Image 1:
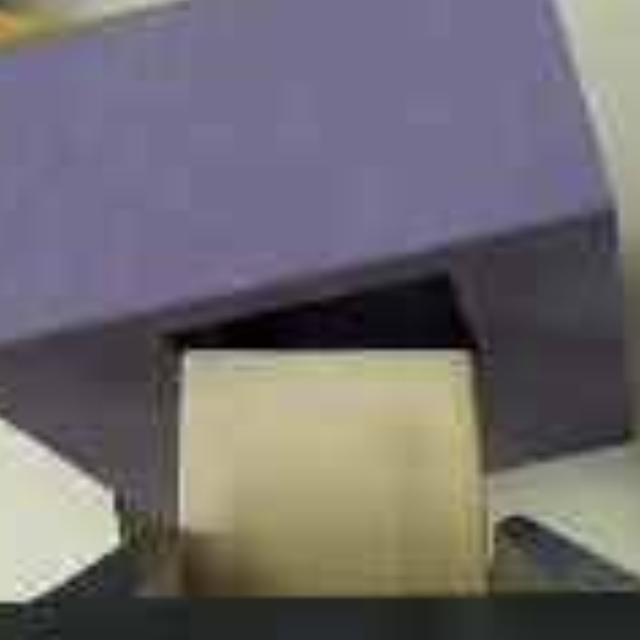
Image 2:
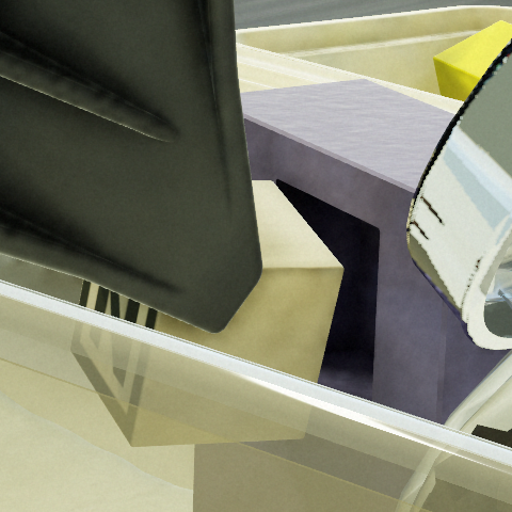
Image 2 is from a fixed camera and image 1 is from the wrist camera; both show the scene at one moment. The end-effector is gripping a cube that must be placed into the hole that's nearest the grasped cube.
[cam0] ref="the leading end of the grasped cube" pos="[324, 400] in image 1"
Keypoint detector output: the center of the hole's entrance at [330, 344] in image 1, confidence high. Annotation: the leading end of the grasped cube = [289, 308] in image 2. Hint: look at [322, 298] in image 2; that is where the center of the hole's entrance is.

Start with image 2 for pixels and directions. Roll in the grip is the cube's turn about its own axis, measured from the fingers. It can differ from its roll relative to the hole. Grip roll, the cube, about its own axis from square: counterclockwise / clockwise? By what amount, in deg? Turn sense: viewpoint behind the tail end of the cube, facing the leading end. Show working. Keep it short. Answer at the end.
Across its leading end, its midline runs from [269, 392] to [309, 221]
Square in the fingers, that would run from [270, 393] to [308, 220]
So it's rolled about 1° clockwise
Final answer: 1° clockwise
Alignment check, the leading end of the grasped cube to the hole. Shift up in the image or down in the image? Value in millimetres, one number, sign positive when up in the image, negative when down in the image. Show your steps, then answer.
Leading end at [289, 308], hole at [322, 298]
Gap along the axis ≈ 5.0 mm
Pushed straight in, it lands at [315, 303]
Its miss has a component of 4.2 px down in the image
Scale that way ≈ 6.31 px/mm
Offset = 4.2 / 6.31 = 0.7 mm
Final answer: 0.7
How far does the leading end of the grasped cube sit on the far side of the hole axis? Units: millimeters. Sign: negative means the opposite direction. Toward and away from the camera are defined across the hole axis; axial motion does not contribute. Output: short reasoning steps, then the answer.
Image 2: leading end at [289, 308], hole at [322, 298]
Image 1: leading end at [324, 400], hole at [330, 344]
Let g be the gap along the axis, d the offset away from image 2's camera, and s the offset downward in image 2
s ≈ 0.7 mm
In image 2 it looks 5.5 mm out along the axis: 0.85 g + 0.53 d = 5.5
In image 1 it looks -1.6 mm across the axis (right is positive): -0.87 d + 0.49 s = -1.6
Solving: g = 5.1 mm, d = 2.2 mm
Final answer: 2.2
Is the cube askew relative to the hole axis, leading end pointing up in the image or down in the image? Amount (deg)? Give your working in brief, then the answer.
Leading end at [289, 308]
20 mm back along its center line: [172, 310]
If it were straight, that would be at [179, 326]
The difference has a component of 16.8 px up in the image
At about 6.49 px/mm, that's 16.8 / 6.49 = 2.6 mm
Its tail end leans asin(2.6 / 20) = 7° that way, so its leading end points down in the image
Final answer: 7° down
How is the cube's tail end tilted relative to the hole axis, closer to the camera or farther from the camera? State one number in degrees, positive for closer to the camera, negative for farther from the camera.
-5
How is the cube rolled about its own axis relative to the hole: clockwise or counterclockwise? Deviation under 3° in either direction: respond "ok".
Clockwise
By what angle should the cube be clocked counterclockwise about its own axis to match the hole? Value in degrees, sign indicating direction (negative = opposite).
12
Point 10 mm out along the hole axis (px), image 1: [347, 443]
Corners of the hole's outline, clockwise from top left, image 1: [160, 335], [447, 271], [479, 353], [231, 407]
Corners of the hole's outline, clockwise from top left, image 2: [276, 178], [380, 227], [370, 422], [269, 364]
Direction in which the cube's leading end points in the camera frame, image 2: [0.88, 0.00, 0.47]
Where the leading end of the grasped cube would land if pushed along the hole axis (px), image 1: [316, 351]
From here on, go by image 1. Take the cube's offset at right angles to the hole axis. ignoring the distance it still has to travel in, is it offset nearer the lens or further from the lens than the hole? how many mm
further from the lens, 1.7 mm
